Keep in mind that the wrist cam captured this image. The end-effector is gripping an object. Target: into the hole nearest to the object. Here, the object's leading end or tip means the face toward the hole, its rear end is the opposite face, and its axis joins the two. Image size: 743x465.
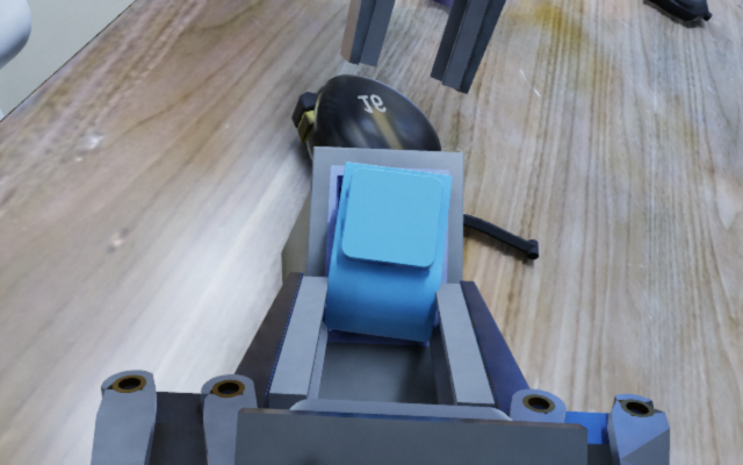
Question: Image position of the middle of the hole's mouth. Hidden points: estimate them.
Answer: (386, 253)
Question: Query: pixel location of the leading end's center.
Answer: (386, 259)
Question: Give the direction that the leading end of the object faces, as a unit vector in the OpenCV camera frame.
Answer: [-0.01, 0.22, 0.98]
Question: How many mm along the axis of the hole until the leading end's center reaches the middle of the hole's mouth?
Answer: Hard to tell from nearly end-on: roughly 0 to 15 mm. A side view would help.
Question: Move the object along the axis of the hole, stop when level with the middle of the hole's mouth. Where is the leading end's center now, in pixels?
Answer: (386, 259)
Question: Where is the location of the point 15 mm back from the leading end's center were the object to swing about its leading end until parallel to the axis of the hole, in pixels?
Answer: (387, 251)
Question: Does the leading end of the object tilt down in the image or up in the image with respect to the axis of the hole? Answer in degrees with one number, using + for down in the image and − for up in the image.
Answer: 1
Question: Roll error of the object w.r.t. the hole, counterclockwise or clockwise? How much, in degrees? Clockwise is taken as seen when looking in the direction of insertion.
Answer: 5° clockwise
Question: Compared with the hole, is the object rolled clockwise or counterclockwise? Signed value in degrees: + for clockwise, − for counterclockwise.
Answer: 5
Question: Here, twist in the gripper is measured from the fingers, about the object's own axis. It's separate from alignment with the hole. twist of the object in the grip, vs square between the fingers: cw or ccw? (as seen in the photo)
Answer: cw
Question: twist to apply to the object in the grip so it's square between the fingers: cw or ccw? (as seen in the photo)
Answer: ccw
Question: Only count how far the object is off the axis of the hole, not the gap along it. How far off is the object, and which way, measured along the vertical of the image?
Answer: 2 mm toward the bottom
